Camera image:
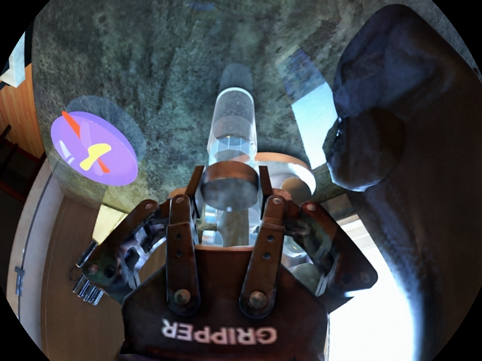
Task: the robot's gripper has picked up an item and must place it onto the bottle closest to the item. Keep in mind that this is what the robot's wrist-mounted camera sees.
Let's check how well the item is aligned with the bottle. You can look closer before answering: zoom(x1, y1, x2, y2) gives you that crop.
zoom(190, 130, 290, 230)
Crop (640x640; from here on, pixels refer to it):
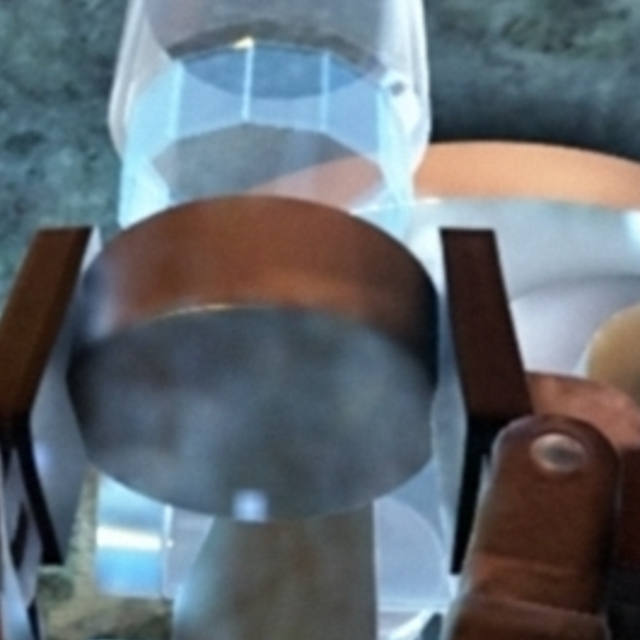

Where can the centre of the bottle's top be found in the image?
(263, 215)

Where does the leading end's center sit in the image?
(259, 319)

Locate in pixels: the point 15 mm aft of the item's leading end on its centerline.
(253, 425)

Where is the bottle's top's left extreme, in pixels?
(117, 208)

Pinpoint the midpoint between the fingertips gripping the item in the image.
(262, 292)

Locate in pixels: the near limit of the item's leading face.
(266, 190)

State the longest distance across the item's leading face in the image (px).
363 px

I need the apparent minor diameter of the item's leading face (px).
231 px

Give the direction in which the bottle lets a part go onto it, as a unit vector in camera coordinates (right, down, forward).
[0.01, -0.84, 0.54]

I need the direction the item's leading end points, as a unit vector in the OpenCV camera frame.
[0.00, -0.78, 0.63]

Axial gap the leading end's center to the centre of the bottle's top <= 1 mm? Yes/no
No

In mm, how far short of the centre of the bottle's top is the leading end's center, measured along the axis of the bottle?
15.3 mm

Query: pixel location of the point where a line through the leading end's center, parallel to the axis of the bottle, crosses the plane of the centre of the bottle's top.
(264, 217)

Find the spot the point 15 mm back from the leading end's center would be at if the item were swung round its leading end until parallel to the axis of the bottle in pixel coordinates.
(253, 433)

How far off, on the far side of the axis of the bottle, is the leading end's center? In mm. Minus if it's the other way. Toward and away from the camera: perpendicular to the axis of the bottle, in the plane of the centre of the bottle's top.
+0.4

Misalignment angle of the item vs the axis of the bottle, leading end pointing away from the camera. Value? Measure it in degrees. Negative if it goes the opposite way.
+6
